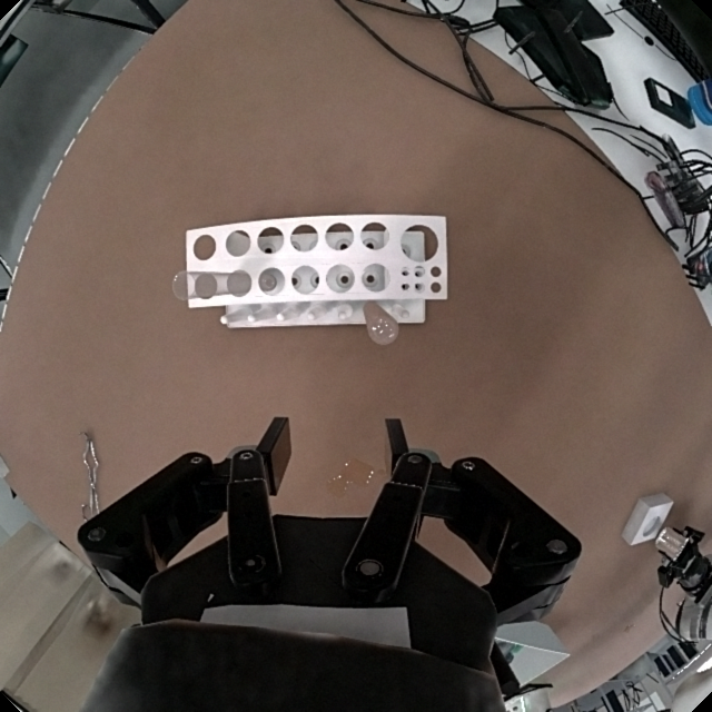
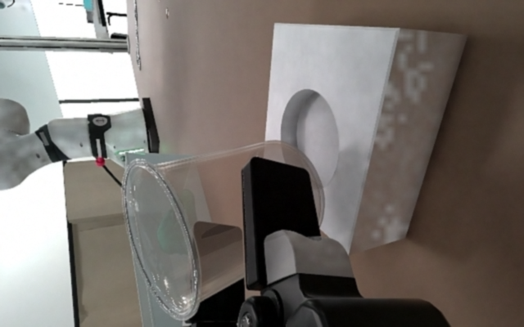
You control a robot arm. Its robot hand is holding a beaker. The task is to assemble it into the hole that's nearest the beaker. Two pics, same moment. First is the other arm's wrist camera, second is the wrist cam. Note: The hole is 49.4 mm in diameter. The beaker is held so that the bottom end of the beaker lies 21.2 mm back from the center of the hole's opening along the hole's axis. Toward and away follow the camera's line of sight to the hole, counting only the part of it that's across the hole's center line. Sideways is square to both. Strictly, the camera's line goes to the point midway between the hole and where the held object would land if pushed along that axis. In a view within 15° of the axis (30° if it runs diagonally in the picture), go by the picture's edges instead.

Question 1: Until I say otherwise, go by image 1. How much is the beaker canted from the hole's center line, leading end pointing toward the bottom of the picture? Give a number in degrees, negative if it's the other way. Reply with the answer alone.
9

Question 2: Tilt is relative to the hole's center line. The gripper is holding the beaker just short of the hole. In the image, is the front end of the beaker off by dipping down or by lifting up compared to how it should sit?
down

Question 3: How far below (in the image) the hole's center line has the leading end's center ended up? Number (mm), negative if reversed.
0.8

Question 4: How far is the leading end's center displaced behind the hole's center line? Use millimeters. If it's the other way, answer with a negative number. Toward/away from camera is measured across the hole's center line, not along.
24.4

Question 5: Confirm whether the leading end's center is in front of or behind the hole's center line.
Behind

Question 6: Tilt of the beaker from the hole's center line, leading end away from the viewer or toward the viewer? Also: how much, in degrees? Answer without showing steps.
Toward, 13°

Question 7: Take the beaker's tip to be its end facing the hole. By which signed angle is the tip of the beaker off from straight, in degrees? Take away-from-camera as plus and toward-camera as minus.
-13°
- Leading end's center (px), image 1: (660, 535)
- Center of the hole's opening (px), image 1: (651, 526)
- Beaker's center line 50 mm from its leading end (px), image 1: (678, 547)
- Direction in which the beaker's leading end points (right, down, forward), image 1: [-0.27, -0.21, 0.94]
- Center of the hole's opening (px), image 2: (305, 141)
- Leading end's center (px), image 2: (286, 190)
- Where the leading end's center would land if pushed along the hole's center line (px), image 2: (327, 183)
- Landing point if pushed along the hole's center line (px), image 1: (654, 530)

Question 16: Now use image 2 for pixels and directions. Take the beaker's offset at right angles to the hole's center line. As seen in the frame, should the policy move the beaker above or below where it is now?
Above

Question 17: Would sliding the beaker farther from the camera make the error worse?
No
